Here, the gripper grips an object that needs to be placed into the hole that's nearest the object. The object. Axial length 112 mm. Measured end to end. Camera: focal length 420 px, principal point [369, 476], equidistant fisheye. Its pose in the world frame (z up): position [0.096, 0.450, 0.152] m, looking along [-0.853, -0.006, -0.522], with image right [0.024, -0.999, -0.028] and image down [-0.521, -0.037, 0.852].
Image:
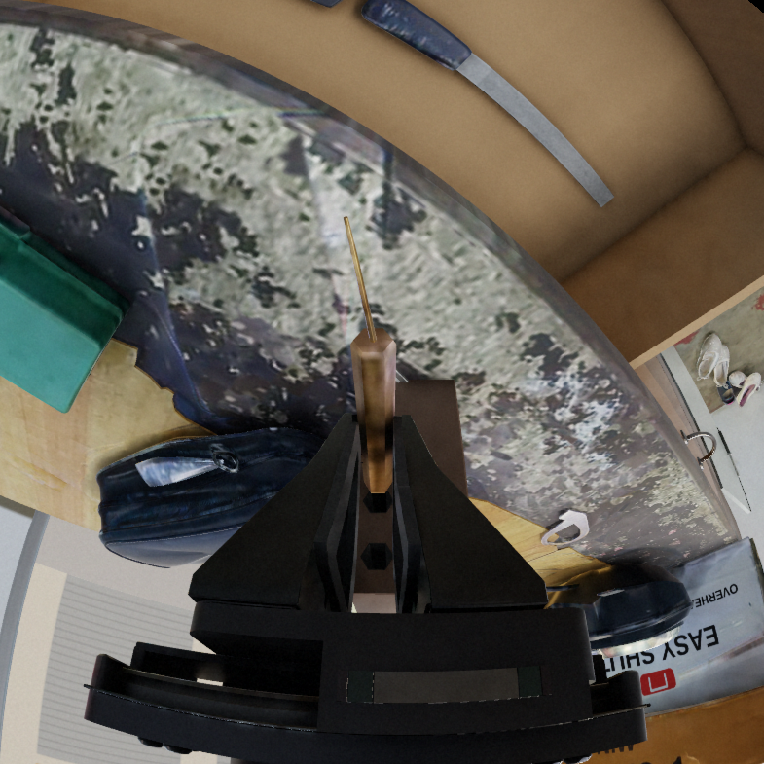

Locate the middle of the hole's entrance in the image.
[378, 500]
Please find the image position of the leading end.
[378, 483]
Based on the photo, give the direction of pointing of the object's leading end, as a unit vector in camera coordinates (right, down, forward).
[0.04, 0.45, 0.89]
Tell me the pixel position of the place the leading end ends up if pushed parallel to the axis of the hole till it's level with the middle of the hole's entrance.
[379, 495]
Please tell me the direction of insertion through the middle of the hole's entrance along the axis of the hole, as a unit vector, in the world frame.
[-1.00, -0.08, 0.00]
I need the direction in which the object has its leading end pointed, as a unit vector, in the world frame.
[-0.99, -0.06, -0.08]
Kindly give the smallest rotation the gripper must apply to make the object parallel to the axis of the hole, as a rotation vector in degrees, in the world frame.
[0, 5, 1]
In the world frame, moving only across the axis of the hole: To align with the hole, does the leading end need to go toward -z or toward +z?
+z
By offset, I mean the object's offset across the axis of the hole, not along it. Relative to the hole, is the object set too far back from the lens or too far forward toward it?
Too far back from the lens, 2.4 mm.
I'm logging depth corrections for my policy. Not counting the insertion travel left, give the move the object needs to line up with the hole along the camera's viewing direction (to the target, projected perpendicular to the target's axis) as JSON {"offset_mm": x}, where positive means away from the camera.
{"offset_mm": -2.4}
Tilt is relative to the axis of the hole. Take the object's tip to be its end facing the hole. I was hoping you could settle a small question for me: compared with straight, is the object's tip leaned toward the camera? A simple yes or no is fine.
No
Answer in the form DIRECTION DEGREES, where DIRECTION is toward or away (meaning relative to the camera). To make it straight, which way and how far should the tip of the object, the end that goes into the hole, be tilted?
toward 5
